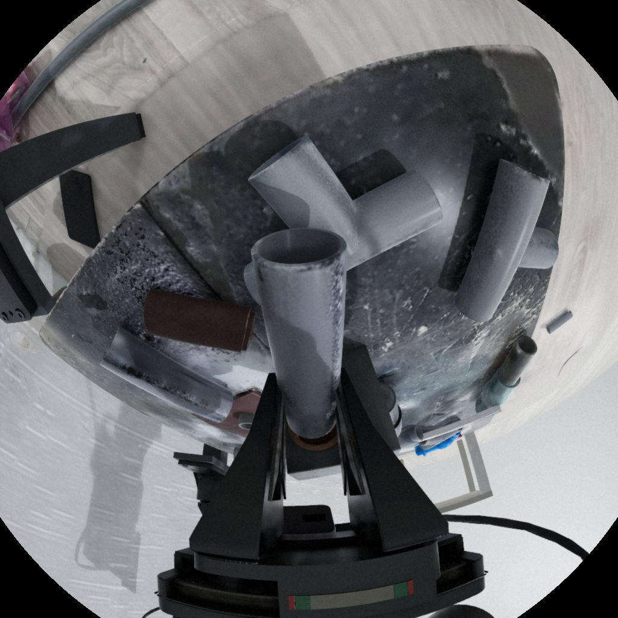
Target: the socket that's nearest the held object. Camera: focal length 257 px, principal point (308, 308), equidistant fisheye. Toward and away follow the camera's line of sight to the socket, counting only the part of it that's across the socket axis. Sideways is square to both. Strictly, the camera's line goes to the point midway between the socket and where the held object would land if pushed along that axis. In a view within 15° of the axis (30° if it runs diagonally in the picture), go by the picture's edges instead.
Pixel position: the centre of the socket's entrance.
(316, 422)
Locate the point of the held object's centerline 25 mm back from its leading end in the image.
(309, 391)
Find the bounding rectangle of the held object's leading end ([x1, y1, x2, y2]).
[287, 396, 336, 438]
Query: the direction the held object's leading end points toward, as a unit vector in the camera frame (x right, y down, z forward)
[0.04, 0.78, 0.62]
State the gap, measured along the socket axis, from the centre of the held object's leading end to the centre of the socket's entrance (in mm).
15.4
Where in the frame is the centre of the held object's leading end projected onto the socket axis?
(312, 413)
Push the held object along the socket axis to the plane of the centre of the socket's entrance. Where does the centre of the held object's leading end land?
(316, 425)
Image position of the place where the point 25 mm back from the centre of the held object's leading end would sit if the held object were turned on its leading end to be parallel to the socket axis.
(302, 396)
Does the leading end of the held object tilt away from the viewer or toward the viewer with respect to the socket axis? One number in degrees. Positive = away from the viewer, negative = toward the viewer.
-2.7
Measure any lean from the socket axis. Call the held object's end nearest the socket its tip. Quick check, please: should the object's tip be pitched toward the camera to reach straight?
No
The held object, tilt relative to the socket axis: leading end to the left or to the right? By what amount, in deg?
9.1 deg left
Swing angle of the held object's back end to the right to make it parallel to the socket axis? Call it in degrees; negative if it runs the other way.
-9.1
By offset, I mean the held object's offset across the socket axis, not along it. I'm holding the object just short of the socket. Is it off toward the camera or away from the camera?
It's off toward the camera.
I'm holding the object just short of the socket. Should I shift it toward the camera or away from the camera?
I should shift it away from the camera.
